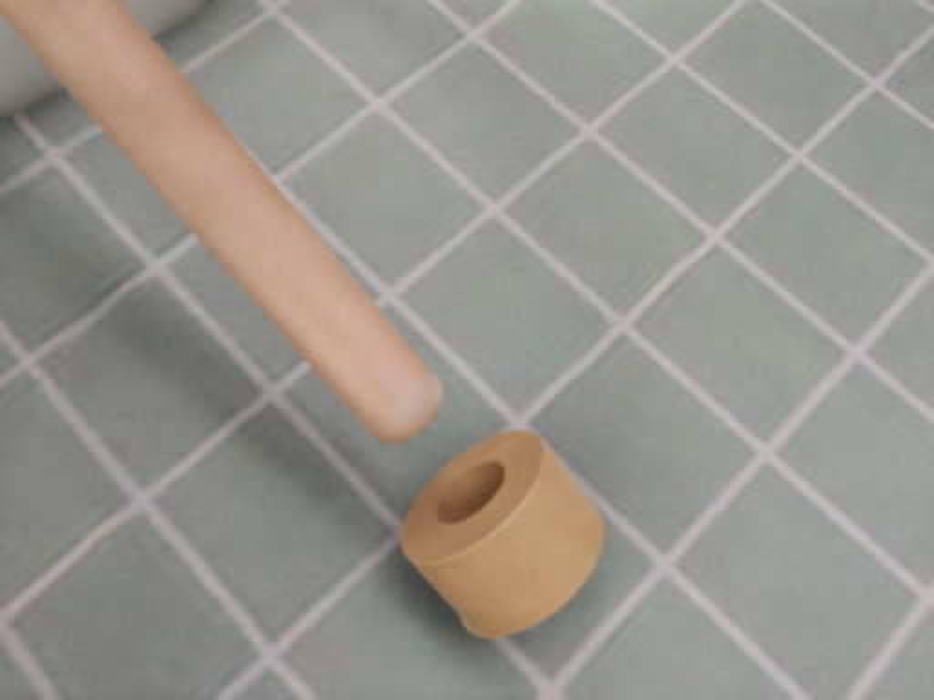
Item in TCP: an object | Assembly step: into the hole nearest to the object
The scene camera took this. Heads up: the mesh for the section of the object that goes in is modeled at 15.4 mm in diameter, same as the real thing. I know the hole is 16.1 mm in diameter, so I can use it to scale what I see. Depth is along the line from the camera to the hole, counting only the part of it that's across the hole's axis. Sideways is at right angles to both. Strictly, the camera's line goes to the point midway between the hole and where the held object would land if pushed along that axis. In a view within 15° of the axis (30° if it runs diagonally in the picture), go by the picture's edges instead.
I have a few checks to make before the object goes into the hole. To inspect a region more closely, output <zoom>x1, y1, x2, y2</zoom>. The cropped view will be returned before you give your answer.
<zoom>210, 220, 630, 640</zoom>
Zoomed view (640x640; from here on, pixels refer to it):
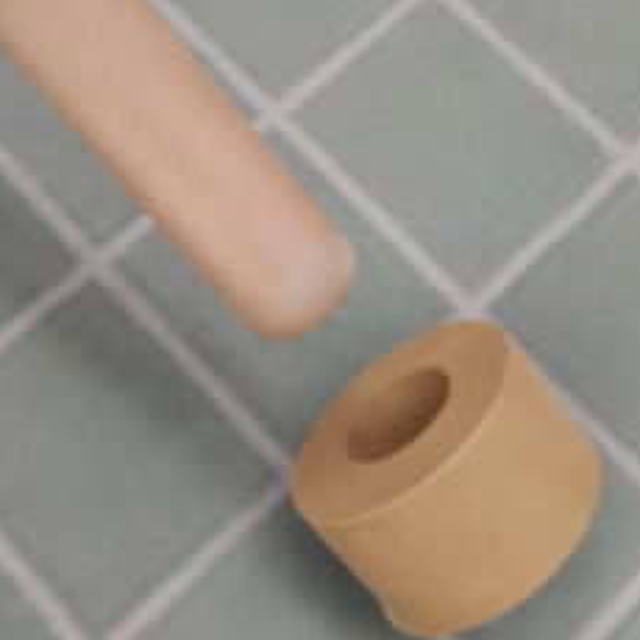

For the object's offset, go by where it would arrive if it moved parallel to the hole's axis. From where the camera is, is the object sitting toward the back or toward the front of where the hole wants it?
front

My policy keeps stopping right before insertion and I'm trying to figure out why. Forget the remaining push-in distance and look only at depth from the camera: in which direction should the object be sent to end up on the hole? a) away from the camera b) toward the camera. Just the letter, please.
a

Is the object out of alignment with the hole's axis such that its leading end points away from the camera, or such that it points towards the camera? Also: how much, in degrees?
6° towards

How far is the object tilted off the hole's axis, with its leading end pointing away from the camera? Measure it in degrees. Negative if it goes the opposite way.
-6
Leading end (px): (318, 309)
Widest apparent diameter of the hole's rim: 129 px
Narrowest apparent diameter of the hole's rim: 59 px
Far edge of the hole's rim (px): (379, 392)
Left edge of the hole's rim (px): (348, 456)
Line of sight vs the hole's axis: 63°
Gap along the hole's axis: 20 mm
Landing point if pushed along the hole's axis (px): (416, 426)
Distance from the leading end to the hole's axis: 6 mm
